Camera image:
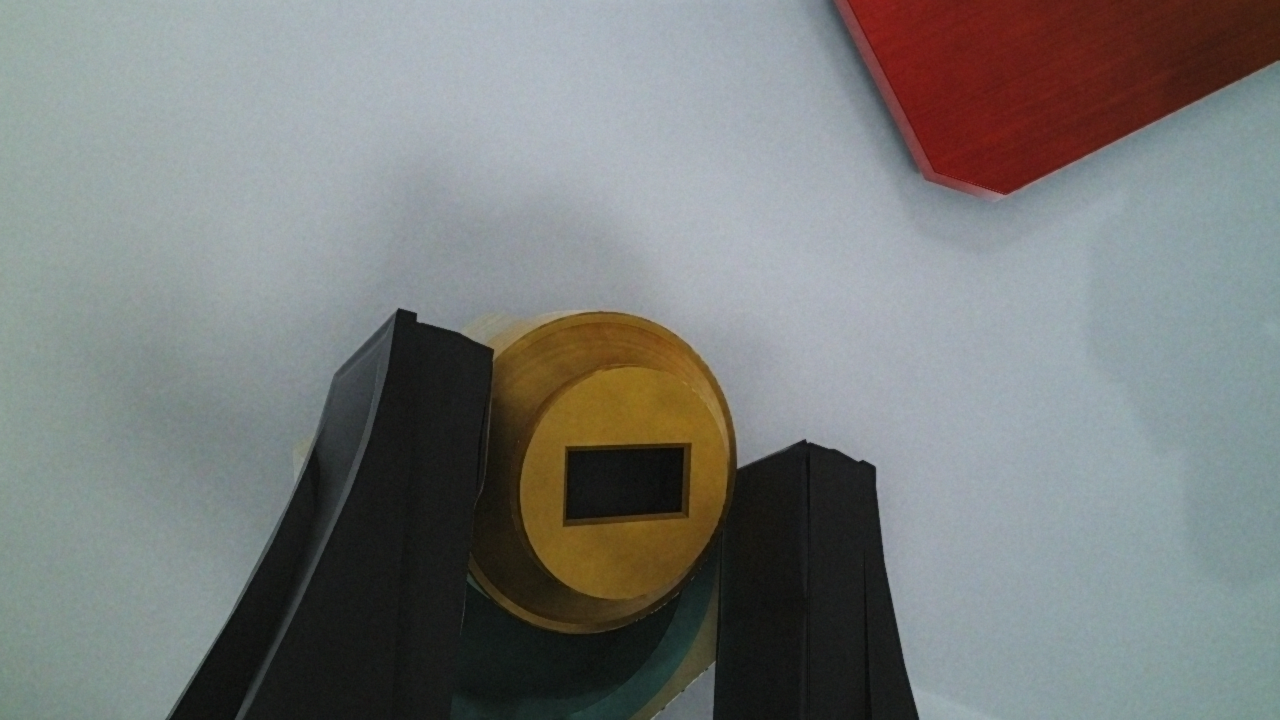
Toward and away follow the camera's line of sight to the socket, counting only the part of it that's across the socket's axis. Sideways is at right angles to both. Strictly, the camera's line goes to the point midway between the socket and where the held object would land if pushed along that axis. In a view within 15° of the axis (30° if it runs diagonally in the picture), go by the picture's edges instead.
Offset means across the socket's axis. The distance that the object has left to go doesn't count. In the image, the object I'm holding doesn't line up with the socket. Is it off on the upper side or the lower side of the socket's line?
upper

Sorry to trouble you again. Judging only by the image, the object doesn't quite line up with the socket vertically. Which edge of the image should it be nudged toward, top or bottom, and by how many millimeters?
Bottom, 14 mm

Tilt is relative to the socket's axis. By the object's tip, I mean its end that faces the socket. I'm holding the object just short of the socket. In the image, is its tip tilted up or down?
Down

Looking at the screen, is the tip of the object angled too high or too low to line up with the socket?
Too low
